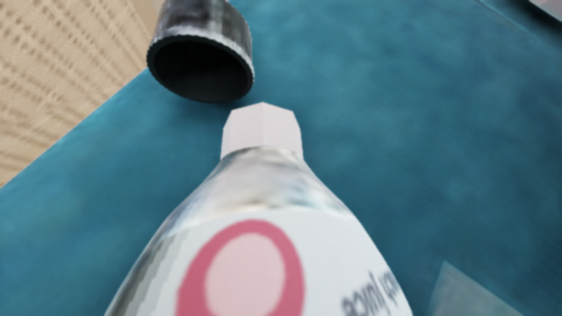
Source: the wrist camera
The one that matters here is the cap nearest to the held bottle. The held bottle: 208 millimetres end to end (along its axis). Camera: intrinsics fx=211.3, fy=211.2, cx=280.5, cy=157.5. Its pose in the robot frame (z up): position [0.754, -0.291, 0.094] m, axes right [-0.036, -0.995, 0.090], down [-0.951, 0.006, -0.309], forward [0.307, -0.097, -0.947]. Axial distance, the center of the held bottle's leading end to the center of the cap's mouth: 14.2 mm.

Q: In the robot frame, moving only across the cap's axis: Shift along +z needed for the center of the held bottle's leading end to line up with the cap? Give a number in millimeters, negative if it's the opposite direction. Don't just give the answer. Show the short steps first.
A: Move right ≈ -20.7 mm, along [0.00, -0.99, -0.13]
Move to the far side ≈ -7.1 mm, along [0.00, 0.13, -0.99]
z: -20.7 × -0.13 + -7.1 × -0.99 = 9.7 mm
Final answer: 9.7
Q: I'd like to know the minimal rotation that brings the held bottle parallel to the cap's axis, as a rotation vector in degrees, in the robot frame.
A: [0, -9, 0]
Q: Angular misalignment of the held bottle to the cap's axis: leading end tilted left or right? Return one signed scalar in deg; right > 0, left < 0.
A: 1
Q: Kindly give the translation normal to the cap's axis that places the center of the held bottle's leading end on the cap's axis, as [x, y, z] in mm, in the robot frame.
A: [0.0, 19.5, 9.8]
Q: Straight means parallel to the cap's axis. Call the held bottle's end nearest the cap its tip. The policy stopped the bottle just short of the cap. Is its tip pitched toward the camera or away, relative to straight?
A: Its tip is pitched away from the camera.
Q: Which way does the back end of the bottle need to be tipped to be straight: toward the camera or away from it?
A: The back end needs to be tipped away from the camera.
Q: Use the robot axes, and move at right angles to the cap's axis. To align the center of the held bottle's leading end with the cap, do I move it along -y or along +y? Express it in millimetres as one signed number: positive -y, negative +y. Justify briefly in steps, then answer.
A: Move right ≈ -20.7 mm, along [0.00, -0.99, -0.13]
Move to the far side ≈ -7.1 mm, along [0.00, 0.13, -0.99]
y: -20.7 × -0.99 + -7.1 × 0.13 = 19.6 mm
Final answer: -19.6
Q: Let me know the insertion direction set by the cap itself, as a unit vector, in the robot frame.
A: [1.00, 0.00, 0.00]
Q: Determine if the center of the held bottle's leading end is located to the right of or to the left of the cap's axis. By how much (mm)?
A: right, 20.7 mm
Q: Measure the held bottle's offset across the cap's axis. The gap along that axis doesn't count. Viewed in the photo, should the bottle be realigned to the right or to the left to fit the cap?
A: Left
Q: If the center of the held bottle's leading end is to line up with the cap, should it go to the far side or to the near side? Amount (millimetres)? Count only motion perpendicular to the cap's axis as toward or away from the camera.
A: near side, 7.1 mm
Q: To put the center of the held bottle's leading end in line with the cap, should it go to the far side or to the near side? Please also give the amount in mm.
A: near side, 7.1 mm
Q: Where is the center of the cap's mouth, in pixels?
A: (204, 76)
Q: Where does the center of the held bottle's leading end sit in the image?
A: (262, 128)
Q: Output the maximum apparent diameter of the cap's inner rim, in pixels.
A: 97 px
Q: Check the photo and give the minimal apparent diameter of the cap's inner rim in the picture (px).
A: 57 px
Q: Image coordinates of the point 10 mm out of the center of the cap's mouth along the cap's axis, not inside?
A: (201, 102)
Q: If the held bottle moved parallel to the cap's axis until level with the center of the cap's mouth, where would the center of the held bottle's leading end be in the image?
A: (262, 95)
